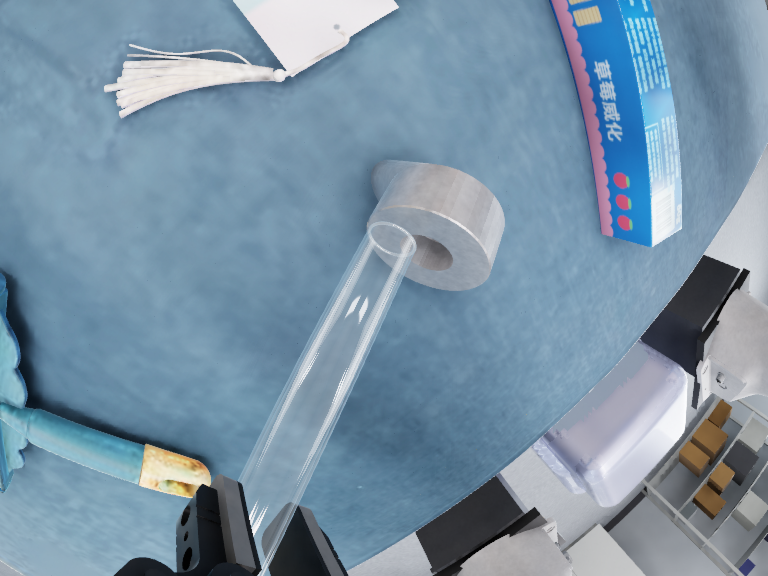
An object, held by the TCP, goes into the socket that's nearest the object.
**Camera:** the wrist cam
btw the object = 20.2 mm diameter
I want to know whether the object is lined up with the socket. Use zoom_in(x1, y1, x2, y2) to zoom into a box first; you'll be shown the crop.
zoom_in(250, 110, 590, 450)
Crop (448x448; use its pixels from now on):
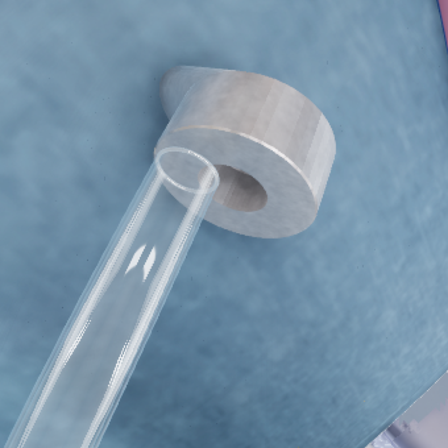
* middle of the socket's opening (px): [232, 189]
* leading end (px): [187, 169]
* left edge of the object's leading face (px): [156, 155]
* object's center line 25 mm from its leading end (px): [153, 238]
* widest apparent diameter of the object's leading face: 68 px
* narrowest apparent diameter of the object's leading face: 38 px
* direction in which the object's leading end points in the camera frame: [0.39, -0.81, 0.44]
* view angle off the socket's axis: 57.9°
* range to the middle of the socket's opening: 15.4 cm
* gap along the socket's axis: 5.0 mm
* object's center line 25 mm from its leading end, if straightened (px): [151, 239]
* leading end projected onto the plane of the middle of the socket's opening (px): [194, 157]

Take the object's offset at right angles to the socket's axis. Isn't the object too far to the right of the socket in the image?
No

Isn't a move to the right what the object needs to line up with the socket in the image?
Yes

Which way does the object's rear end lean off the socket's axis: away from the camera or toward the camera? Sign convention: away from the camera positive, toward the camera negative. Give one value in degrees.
-1.6

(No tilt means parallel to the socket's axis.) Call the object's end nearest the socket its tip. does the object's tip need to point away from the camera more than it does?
no

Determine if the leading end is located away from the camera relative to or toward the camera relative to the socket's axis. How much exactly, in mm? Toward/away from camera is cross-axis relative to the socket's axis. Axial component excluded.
6.9 mm toward

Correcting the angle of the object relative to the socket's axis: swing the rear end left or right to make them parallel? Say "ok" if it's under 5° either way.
ok
